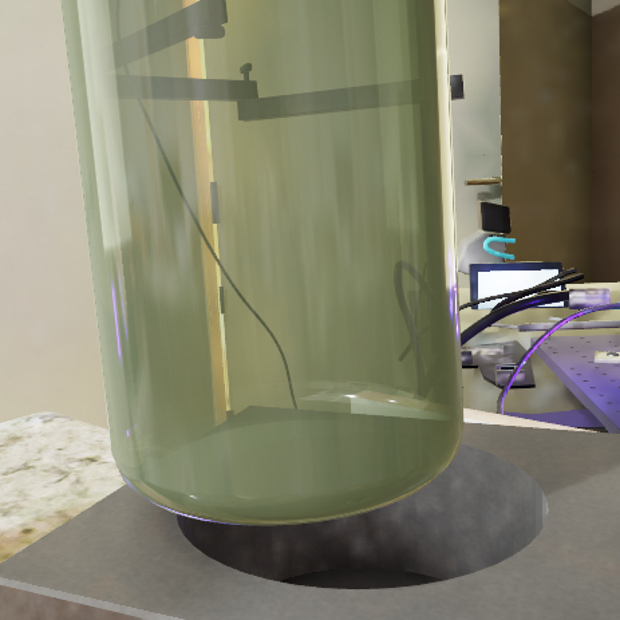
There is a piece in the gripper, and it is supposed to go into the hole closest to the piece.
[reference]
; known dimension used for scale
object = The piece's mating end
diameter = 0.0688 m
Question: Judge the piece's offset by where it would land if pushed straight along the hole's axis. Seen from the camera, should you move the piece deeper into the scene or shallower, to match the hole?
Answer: Shallower
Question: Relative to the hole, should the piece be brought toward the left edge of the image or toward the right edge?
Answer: It should be brought toward the right edge.
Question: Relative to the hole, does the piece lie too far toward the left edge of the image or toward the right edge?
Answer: It lies too far toward the left edge.
